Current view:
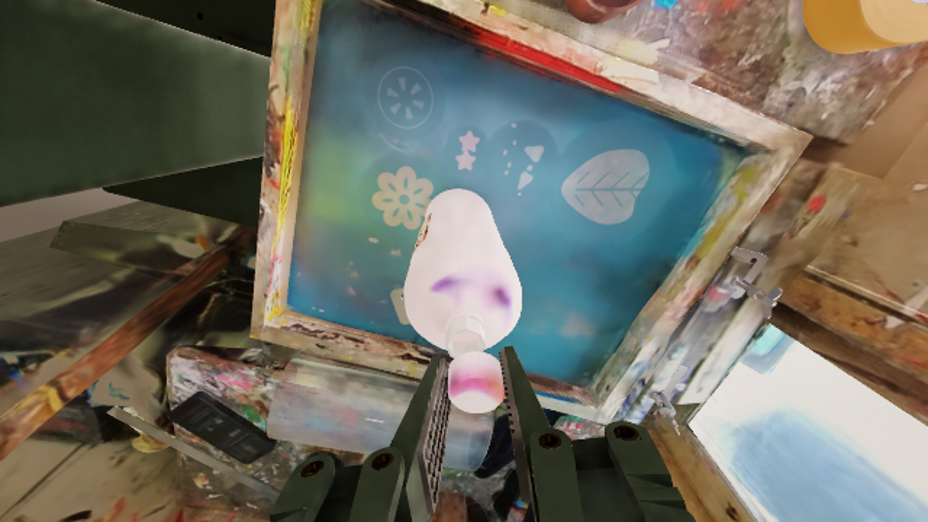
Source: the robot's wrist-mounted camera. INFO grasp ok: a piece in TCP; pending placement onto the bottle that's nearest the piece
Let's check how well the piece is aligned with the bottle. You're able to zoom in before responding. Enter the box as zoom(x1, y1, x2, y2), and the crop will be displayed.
zoom(410, 280, 560, 430)
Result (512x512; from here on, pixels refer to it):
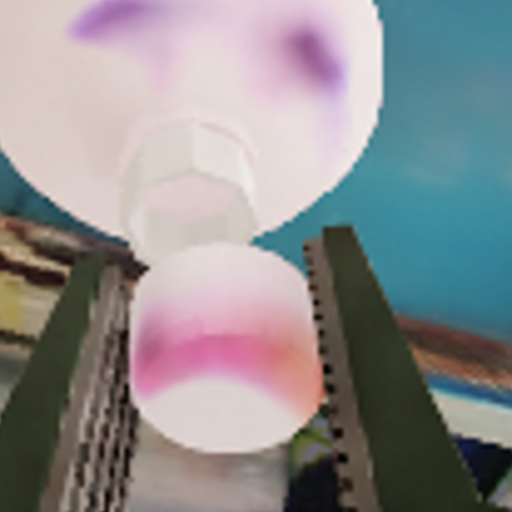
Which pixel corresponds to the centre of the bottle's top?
(189, 224)
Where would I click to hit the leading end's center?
(222, 310)
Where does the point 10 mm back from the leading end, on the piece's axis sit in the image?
(226, 362)
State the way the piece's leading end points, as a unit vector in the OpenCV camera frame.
[-0.01, -0.44, 0.90]
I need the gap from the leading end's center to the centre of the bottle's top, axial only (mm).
14.5
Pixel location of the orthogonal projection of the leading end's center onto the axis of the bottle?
(191, 288)
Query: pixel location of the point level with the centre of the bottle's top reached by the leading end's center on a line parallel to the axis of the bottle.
(218, 246)
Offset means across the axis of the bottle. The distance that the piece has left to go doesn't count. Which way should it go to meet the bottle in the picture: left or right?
Left
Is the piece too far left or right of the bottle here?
right
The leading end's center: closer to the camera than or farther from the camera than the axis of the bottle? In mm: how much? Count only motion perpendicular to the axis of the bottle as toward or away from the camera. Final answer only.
4.7 mm farther
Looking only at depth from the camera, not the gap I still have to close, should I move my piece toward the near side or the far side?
Toward the near side.
